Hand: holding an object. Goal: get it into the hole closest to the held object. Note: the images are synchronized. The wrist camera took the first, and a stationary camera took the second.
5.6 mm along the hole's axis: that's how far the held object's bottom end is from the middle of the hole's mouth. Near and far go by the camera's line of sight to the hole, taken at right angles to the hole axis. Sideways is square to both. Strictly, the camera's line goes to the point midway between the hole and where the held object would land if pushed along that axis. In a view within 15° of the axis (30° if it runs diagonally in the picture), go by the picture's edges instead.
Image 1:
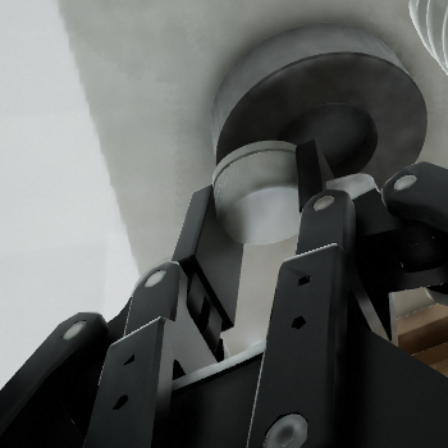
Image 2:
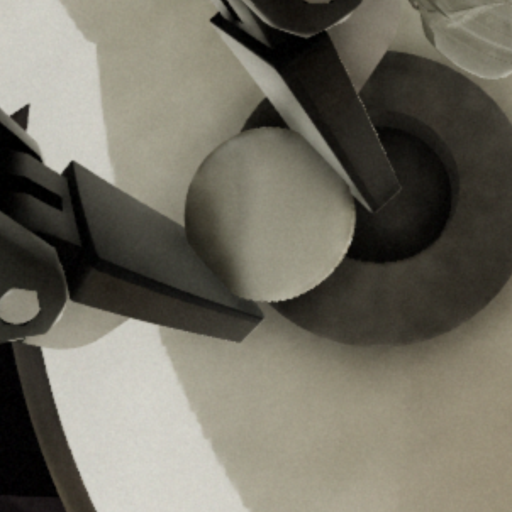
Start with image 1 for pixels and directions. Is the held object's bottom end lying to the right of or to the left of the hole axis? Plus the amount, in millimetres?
22 mm left
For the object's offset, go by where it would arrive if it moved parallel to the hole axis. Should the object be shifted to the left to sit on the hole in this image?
No
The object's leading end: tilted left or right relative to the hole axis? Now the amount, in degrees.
4° right
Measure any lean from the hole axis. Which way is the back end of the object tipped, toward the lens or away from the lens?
Away from the lens
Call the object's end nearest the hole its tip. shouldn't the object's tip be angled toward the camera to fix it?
no
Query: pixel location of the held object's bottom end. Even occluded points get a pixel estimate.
(262, 174)
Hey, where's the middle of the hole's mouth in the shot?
(326, 147)
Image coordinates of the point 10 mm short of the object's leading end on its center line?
(267, 201)
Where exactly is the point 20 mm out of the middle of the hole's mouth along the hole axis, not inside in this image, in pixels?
(345, 192)
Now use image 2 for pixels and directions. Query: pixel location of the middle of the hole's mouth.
(379, 181)
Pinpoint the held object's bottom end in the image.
(279, 217)
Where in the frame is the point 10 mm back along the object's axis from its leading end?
(268, 214)
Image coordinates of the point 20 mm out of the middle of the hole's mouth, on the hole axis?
(381, 146)
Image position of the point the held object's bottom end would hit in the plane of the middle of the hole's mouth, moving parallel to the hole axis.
(285, 222)
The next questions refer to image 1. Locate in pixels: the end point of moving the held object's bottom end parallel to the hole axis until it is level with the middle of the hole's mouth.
(259, 161)
